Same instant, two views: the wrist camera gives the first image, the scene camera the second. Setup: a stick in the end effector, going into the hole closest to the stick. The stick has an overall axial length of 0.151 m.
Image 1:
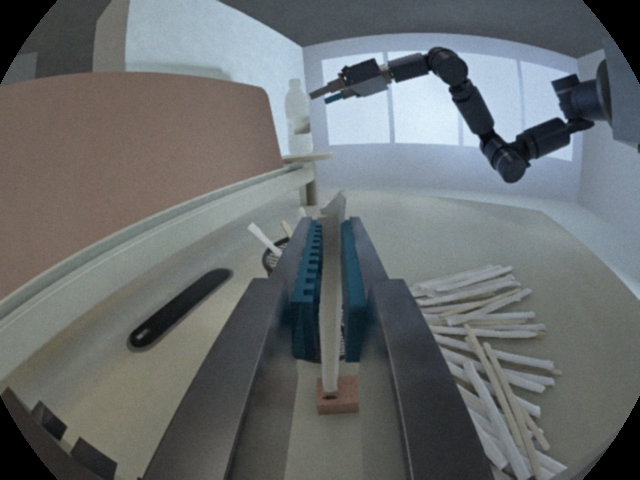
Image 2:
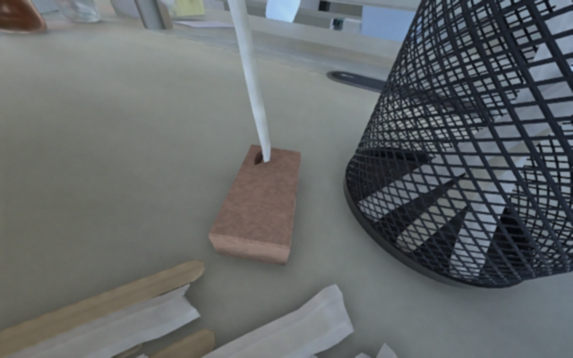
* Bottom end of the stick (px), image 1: (330, 391)
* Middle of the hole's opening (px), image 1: (329, 397)
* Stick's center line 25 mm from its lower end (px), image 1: (330, 377)
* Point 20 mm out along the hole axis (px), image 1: (328, 383)
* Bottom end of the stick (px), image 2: (268, 156)
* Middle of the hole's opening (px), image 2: (259, 157)
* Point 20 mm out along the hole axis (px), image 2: (258, 118)
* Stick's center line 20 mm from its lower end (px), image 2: (259, 115)
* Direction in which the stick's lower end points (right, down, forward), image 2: [0.08, 0.66, 0.75]
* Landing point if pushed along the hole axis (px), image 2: (268, 160)
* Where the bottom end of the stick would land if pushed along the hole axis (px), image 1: (330, 392)
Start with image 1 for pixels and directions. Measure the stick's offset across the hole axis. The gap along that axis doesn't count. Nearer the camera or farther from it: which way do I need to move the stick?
Nearer the camera.
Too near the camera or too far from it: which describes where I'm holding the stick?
Too far from it.
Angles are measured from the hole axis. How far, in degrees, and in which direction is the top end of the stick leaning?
3° to the right
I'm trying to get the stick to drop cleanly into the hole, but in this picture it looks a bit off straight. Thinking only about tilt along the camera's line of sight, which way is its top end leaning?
Toward the camera
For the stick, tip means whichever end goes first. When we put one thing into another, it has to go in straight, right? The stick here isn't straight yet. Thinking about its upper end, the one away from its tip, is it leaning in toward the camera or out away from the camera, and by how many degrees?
In toward the camera, 10 degrees.
